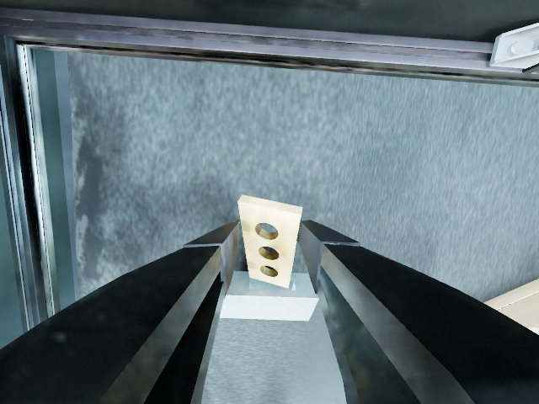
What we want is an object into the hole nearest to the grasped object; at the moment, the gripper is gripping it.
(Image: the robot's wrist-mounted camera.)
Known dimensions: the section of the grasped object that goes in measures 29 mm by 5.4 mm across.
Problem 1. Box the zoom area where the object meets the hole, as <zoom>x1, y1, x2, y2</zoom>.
<zoom>190, 180, 310, 300</zoom>
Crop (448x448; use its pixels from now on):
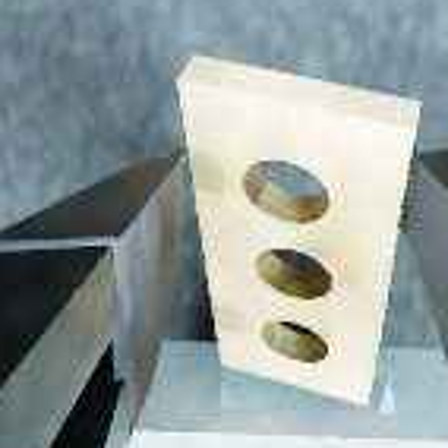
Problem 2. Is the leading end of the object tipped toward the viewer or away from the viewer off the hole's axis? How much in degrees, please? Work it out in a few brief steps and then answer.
If it were straight, the object would be seen about 25° from end-on
It's seen about 27° from end-on
Its rear end leans 27 - 25 = 2° away from the viewer, so its leading end points toward the viewer
So: 2° toward
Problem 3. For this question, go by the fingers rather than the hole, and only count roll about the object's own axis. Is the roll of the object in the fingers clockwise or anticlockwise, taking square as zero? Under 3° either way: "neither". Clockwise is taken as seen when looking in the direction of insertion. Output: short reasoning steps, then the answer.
Across its leading end, its midline runs from [226, 352] to [370, 393]
Square in the fingers, that would run from [221, 372] to [371, 372]
So it's rolled about 16° clockwise
So: clockwise
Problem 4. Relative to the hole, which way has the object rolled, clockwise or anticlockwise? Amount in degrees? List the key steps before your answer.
Across its leading end, its midline runs from [226, 352] to [370, 393]
Matched to the hole, that would run from [221, 370] to [371, 374]
So it's rolled about 14° clockwise
So: 14° clockwise
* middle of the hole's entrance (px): [306, 385]
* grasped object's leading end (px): [296, 372]
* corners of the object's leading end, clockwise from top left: [230, 340], [372, 379], [367, 407], [221, 365]
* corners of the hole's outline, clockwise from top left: [224, 358], [390, 364], [394, 412], [219, 407]
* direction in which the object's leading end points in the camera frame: [0.00, 0.76, 0.65]
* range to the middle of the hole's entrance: 14.8 cm
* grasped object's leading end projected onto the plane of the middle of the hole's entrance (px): [296, 384]
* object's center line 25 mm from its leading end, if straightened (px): [297, 302]
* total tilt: 2°
